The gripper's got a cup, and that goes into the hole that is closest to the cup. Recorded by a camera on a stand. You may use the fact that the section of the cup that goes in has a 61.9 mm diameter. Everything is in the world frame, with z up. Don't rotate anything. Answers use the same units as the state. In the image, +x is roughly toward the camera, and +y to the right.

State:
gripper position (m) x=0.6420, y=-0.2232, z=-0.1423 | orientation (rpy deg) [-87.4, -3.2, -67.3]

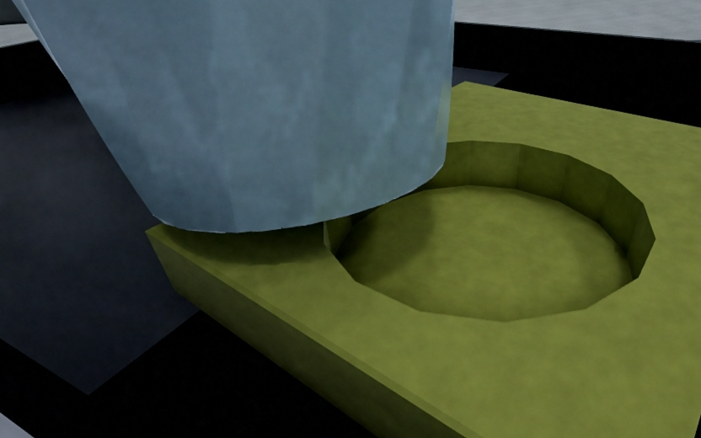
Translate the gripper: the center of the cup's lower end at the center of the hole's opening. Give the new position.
x=0.6543, y=-0.1880, z=-0.1474
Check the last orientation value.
[-87.4, -3.2, -67.3]
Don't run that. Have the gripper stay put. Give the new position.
x=0.6420, y=-0.2232, z=-0.1423
